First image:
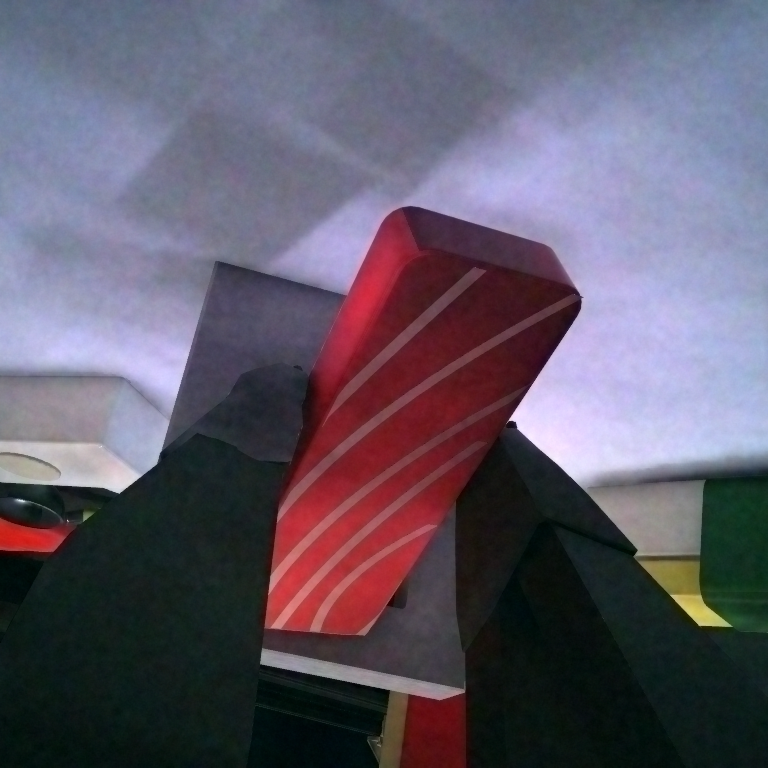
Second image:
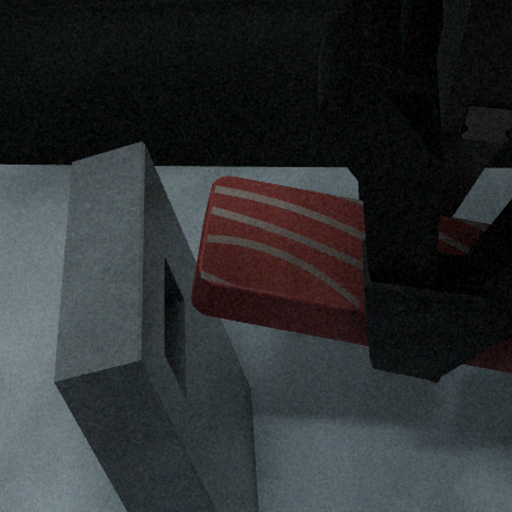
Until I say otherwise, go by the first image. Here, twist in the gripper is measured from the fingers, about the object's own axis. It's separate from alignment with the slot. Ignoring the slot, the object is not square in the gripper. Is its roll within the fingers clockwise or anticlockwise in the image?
Anticlockwise
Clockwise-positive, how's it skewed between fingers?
-11°
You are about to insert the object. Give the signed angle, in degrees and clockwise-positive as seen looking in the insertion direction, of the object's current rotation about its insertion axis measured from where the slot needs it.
-12°
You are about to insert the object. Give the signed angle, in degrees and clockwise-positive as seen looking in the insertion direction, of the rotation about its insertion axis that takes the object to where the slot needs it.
+12°
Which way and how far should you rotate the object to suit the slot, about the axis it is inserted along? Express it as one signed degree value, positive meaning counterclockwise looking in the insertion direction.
-12°
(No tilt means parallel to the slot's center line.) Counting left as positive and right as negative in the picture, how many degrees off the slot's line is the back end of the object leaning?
-11°
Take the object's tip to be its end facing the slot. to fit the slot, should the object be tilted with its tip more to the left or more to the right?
right
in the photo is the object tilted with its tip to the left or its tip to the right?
left
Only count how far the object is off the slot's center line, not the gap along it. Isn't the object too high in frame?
No
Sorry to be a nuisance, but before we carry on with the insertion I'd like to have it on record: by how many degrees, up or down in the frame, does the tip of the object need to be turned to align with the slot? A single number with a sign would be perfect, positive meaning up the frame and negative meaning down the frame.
+26°
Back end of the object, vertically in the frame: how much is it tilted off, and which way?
26°, up
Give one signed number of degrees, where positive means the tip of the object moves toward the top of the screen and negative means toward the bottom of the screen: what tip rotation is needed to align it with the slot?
26
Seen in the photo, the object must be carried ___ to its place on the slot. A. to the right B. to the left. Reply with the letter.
A
